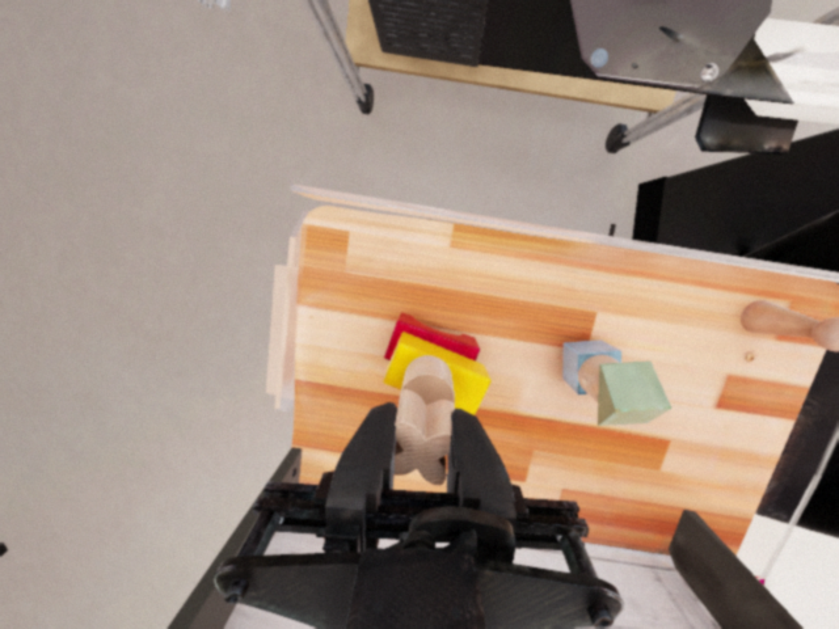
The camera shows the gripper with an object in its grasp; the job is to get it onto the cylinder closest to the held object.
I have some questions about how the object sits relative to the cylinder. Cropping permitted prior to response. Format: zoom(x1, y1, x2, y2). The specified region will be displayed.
zoom(350, 360, 490, 500)
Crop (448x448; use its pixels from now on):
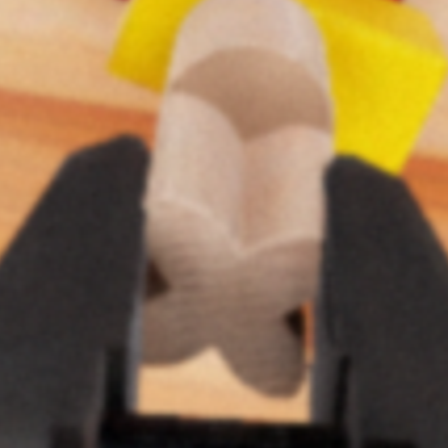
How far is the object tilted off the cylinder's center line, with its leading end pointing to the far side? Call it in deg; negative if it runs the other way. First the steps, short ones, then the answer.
Leading end at (230, 185)
20 mm back along its center line: (226, 277)
If it were straight, that would be at (226, 265)
The difference has a component of 12.4 px to the far side
At about 7.09 px/mm, that's 12.4 / 7.09 = 1.7 mm
Its rear end leans asin(1.7 / 20) = 5° that way, so its leading end points to the near side
=> -5
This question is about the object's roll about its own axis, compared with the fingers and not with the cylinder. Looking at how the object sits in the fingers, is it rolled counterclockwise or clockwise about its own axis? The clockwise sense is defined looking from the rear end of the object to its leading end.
Clockwise
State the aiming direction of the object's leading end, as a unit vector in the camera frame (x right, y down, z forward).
[0.03, -0.29, 0.96]
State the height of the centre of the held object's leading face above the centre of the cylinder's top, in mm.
19.8
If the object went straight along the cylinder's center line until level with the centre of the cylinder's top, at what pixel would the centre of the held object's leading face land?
(234, 123)
